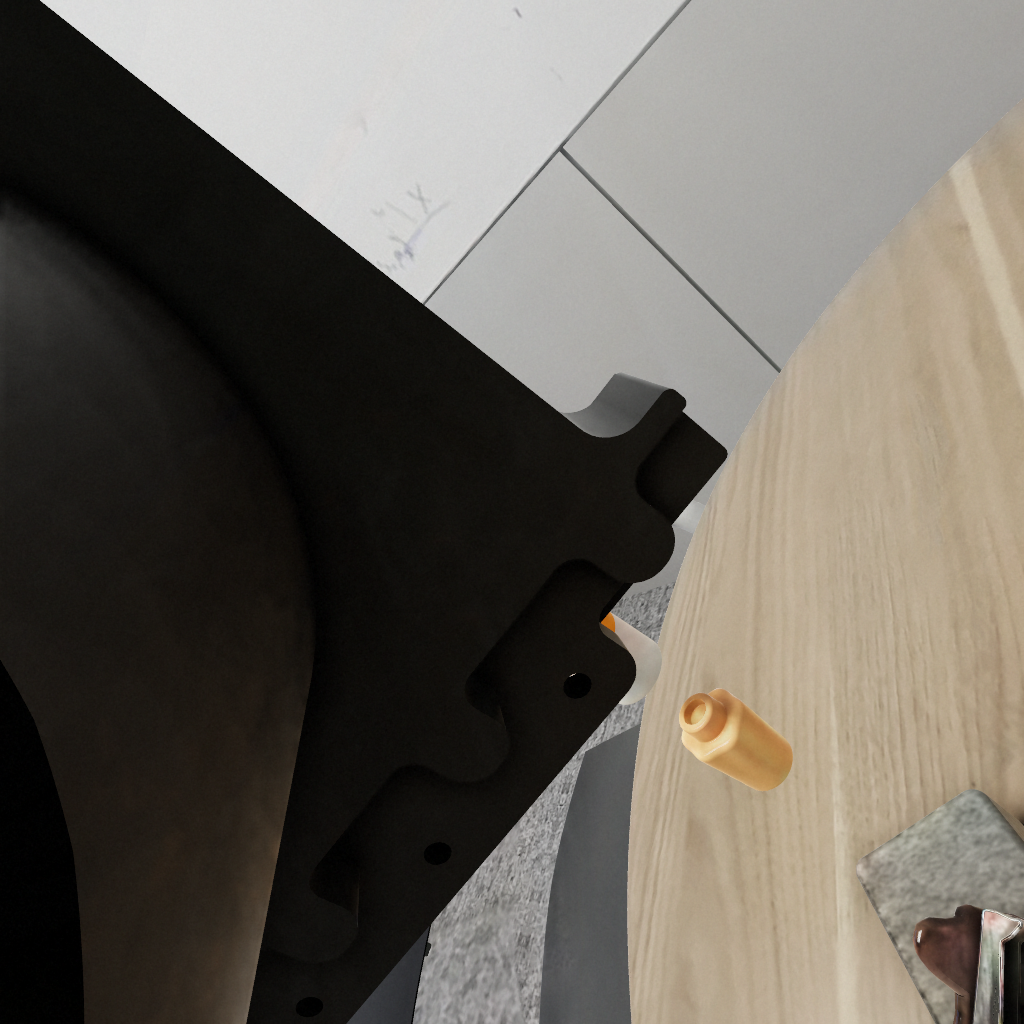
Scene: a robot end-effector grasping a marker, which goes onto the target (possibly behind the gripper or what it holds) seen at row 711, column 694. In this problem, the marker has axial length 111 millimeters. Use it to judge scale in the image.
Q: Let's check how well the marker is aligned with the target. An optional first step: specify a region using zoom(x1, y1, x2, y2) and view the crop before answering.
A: zoom(570, 620, 730, 780)
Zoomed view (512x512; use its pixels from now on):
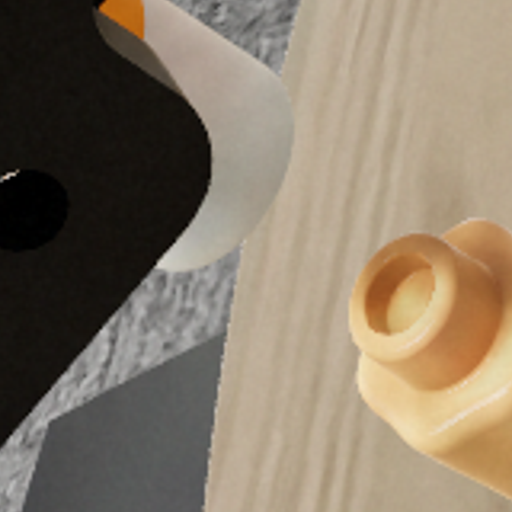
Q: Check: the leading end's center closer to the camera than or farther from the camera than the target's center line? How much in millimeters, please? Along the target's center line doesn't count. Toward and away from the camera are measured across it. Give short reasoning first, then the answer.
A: Leading end at x=208, y=164, target at x=398, y=292
Gap along the axis ≈ 18.2 mm
Pushed straight on, it lands at x=366, y=274
Its miss has a component of 36.0 px farther from the camera
Scale that way ≈ 8.73 px/mm
Offset = 36.0 / 8.73 = 4.1 mm
Answer: Farther, 4.1 mm
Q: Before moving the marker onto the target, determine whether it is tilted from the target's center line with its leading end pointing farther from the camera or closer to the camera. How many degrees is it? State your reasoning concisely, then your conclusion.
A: If it were straight, the marker would be seen about 55° from end-on
It's seen about 51° from end-on
Its tail end leans 55 - 51 = 4° closer to the camera, so its leading end points farther from the camera
Answer: Farther, 4°
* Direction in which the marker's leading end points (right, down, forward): [0.75, 0.52, 0.40]
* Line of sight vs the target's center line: 49°
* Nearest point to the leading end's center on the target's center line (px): x=237, y=180
